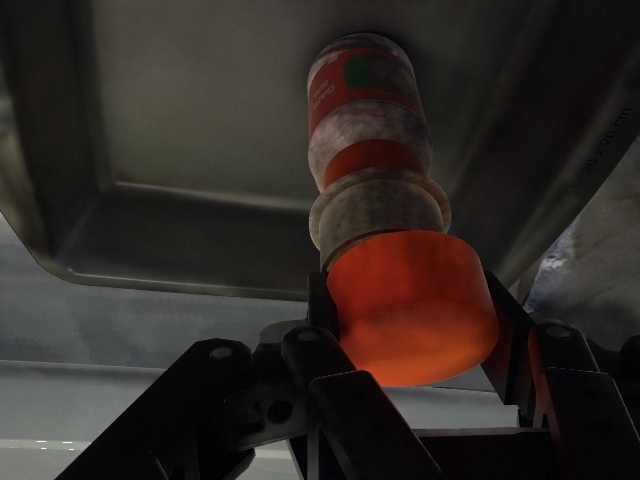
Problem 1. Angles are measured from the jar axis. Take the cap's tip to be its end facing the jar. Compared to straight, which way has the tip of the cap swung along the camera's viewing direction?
Toward the camera
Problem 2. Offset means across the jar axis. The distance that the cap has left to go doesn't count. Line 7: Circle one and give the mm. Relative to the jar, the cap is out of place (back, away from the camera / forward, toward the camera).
Forward, toward the camera, 1.7 mm
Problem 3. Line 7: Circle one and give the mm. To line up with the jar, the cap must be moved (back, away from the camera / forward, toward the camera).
Back, away from the camera, 1.7 mm
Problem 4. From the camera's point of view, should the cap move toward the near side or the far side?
Toward the far side.
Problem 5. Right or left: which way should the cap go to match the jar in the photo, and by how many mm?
Left, 4.3 mm
